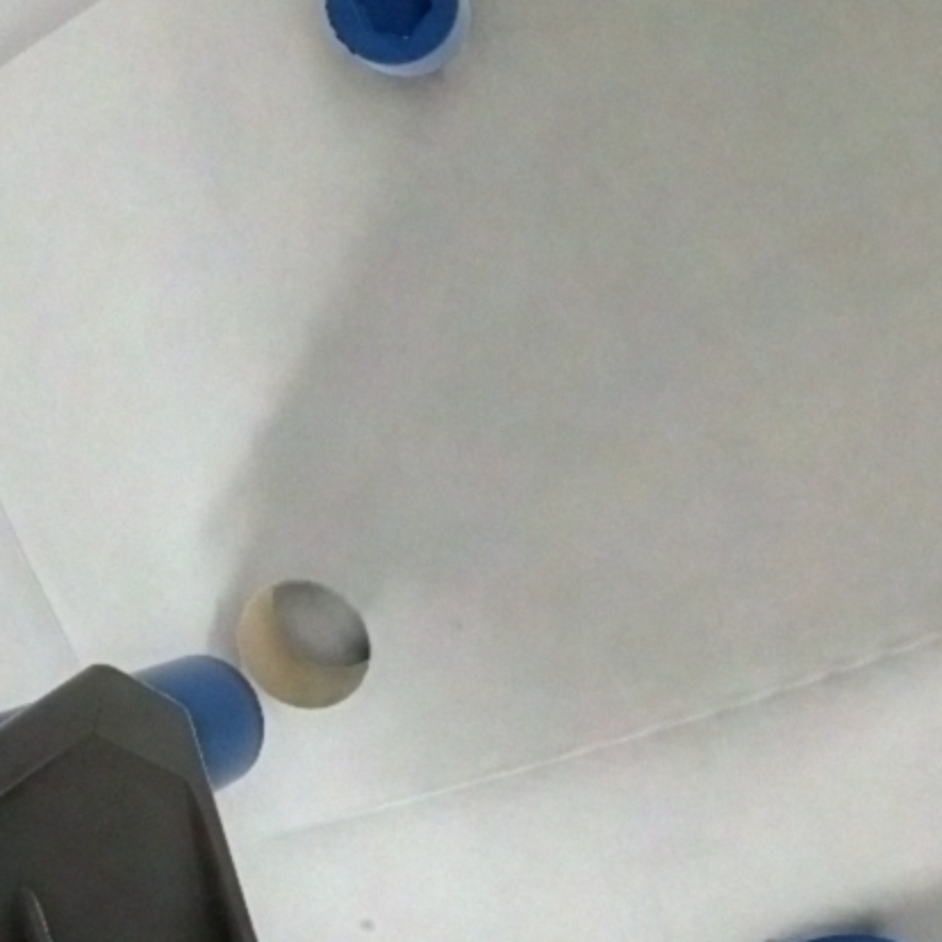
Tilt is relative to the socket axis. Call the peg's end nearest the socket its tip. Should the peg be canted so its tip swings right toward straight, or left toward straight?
Left
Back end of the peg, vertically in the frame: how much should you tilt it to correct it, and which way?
12°, down
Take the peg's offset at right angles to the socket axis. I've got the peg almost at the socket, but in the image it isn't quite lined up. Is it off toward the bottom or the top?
bottom
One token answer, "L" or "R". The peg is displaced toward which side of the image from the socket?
L
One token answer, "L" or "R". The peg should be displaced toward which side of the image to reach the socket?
R
